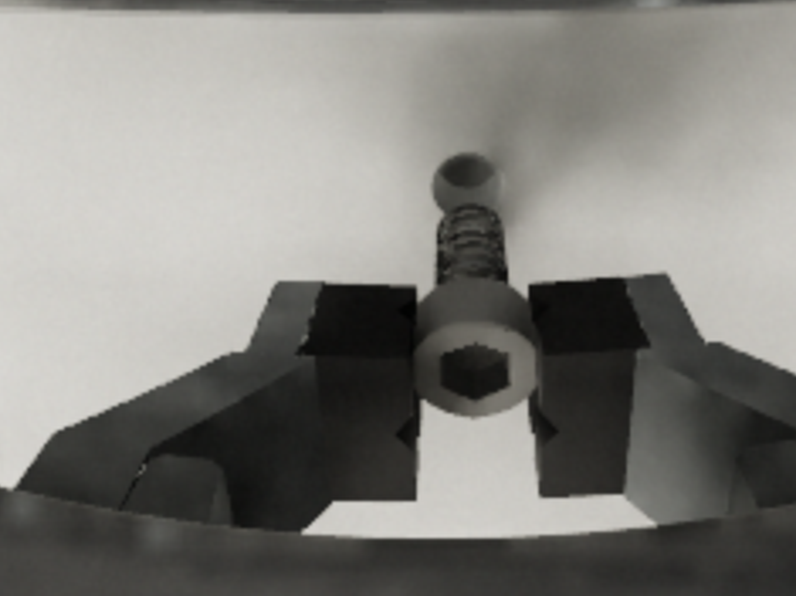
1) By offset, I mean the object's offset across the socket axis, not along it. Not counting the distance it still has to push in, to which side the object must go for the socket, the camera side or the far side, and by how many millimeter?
To the camera side, 5 mm.
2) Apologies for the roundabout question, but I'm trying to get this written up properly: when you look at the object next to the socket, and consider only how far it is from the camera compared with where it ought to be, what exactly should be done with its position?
Move it closer to the camera
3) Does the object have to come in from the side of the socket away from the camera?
Yes
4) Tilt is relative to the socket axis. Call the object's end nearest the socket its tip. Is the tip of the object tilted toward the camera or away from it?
toward
